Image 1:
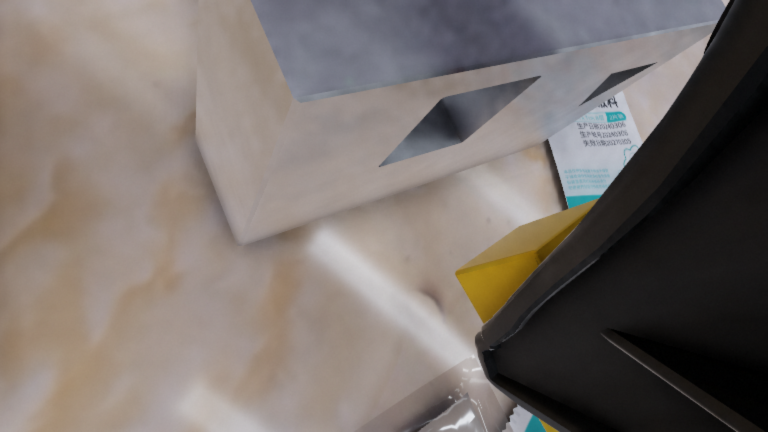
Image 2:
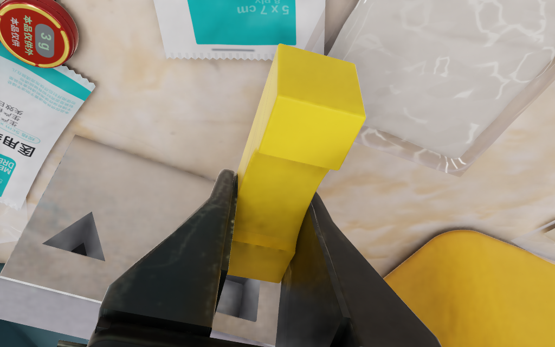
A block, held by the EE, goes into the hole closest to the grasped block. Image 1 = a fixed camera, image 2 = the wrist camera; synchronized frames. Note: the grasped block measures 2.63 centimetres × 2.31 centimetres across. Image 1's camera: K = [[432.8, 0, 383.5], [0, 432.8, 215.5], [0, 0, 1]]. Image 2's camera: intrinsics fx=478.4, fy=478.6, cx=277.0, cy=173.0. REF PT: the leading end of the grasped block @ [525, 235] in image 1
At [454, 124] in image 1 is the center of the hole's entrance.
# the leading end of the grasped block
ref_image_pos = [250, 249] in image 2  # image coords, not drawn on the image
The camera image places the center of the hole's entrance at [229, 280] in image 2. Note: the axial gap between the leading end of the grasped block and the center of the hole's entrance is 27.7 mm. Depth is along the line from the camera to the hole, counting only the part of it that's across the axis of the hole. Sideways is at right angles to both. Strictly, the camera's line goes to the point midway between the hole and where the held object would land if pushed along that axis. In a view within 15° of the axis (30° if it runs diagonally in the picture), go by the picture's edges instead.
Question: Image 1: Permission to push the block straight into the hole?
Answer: Not yet. Tilt the block's tail end 4.0 degrees left and 7.5 degrees towards the camera, pivoting on its leading end. Shift the block 2.9 mm left. Then push it straight in.

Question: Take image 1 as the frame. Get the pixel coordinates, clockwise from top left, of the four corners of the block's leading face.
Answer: [451, 272], [518, 225], [610, 193], [535, 250]

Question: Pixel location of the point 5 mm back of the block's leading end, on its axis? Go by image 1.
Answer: [537, 256]

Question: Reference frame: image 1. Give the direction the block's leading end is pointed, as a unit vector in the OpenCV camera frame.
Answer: [-0.50, -0.86, 0.03]

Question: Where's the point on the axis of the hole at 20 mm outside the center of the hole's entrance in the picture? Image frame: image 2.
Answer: [247, 256]

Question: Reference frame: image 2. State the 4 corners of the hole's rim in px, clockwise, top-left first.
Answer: [205, 242], [262, 259], [256, 322], [192, 305]

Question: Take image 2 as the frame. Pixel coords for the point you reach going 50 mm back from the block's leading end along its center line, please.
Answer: [290, 150]

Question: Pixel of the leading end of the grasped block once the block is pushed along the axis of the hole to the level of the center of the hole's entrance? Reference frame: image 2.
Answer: [224, 284]

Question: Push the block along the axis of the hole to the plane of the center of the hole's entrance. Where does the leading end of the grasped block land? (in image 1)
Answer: [466, 117]
